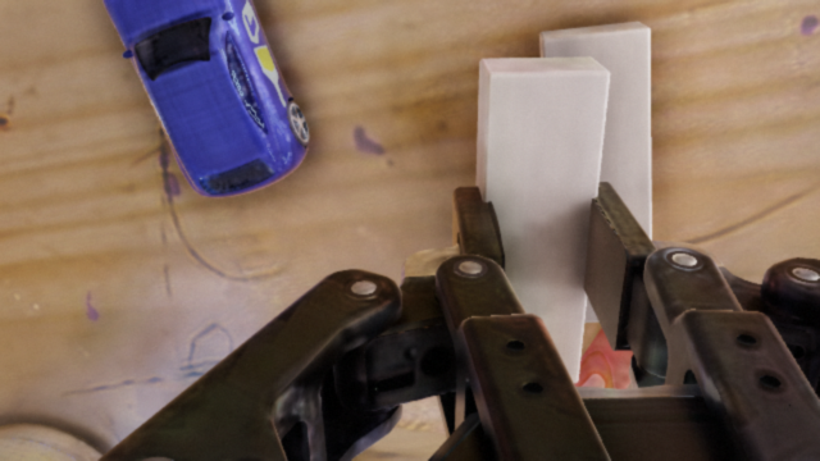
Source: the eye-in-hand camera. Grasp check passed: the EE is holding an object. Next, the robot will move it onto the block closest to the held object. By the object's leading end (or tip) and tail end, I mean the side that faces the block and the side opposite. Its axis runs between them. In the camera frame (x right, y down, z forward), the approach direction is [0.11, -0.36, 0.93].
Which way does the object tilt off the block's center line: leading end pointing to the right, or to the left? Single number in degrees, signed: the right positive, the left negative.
-6.9

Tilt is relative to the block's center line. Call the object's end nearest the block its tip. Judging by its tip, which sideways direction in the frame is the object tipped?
Left

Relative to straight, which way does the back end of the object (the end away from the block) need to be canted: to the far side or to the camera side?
Camera side

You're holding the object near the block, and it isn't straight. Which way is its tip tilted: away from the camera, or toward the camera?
toward

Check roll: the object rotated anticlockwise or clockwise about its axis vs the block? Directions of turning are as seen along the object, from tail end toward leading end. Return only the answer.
clockwise

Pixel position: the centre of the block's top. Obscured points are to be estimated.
(600, 188)

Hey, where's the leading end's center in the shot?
(526, 217)

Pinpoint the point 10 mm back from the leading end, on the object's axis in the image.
(533, 234)

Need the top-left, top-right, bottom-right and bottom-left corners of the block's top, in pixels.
(540, 38), (652, 26), (654, 321), (556, 326)

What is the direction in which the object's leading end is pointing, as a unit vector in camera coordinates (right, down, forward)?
[-0.03, -0.41, 0.91]

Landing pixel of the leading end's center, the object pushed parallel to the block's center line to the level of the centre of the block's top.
(524, 199)
